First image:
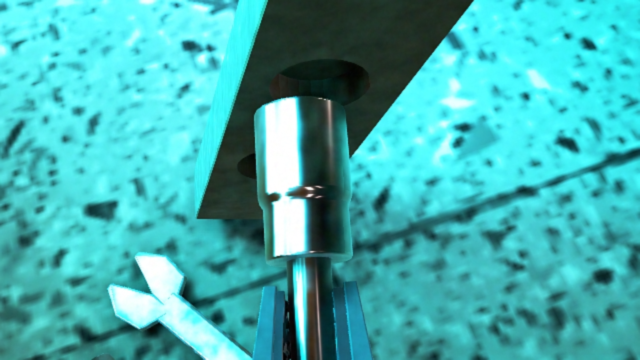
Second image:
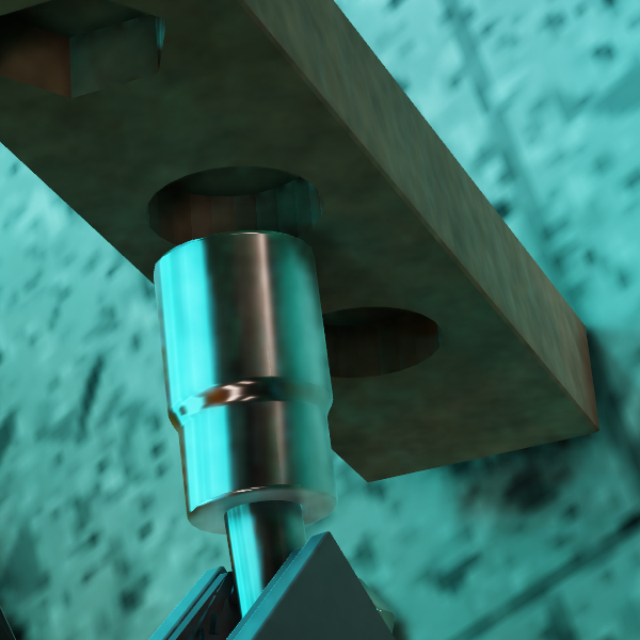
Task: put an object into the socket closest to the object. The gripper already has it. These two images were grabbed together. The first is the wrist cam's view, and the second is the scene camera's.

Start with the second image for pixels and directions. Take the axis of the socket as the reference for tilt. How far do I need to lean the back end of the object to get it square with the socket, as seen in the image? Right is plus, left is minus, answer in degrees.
-3°
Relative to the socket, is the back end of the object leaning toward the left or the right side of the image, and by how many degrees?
Toward the right side, 3 degrees
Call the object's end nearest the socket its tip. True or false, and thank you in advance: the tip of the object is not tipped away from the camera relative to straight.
True
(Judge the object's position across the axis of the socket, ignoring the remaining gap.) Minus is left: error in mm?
-0.7 mm
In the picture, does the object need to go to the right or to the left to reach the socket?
It needs to go to the right.
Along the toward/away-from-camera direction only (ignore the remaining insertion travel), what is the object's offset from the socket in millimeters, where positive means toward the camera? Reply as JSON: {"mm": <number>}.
{"mm": -9.2}
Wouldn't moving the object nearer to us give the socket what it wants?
Yes
